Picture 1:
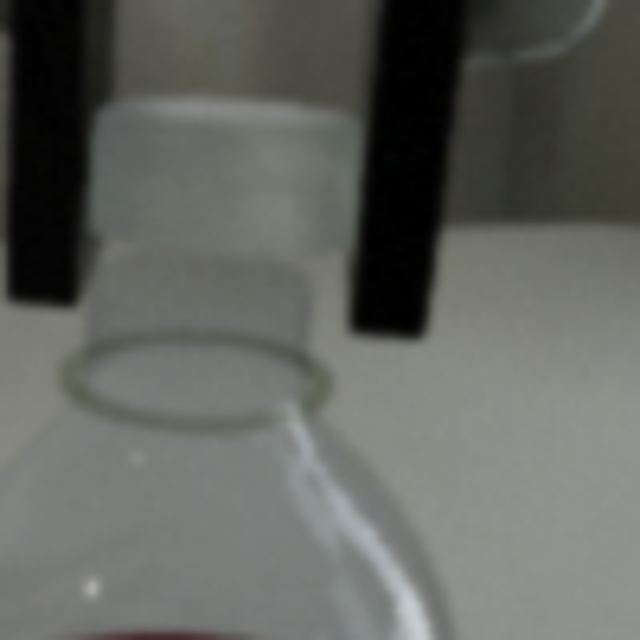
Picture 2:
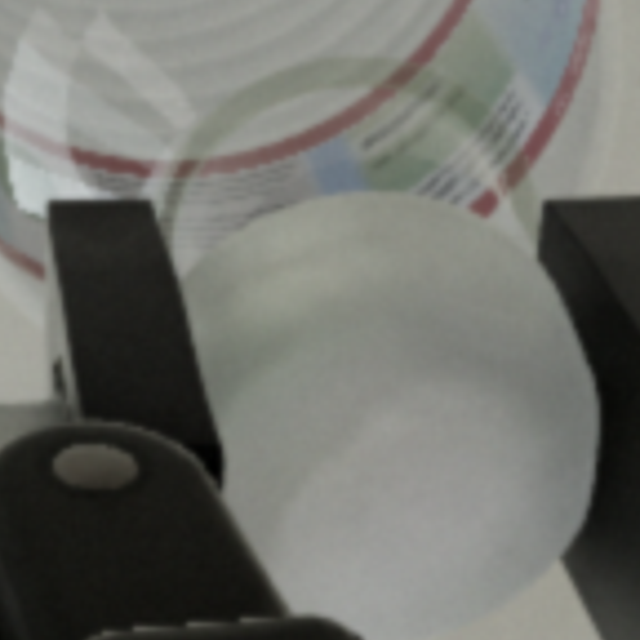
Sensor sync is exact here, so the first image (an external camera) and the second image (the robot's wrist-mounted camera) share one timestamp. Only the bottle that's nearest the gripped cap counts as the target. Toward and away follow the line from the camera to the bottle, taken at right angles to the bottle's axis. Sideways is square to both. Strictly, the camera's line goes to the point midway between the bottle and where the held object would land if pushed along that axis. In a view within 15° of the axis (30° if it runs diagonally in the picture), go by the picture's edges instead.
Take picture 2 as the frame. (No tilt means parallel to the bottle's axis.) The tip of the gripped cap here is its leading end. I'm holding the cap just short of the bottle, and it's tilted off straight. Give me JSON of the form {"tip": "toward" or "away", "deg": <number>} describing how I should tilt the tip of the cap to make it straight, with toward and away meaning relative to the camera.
{"tip": "away", "deg": 4}
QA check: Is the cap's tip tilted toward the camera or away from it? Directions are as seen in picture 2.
The tip is tilted 4° toward the camera.
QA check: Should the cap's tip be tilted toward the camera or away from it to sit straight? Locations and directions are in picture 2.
The tip should be tilted 4° away from the camera.
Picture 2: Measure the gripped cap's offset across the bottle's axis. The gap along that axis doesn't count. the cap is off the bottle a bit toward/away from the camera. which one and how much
away, 2 mm
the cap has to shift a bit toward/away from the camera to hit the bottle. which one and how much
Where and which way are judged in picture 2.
toward, 2 mm
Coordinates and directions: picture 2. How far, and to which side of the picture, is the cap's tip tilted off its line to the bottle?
3° to the right
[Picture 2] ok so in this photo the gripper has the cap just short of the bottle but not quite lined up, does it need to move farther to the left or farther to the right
farther to the right
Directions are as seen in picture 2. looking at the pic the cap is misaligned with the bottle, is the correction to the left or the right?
to the right
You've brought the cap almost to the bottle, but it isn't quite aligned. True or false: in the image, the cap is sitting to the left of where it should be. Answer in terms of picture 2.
True
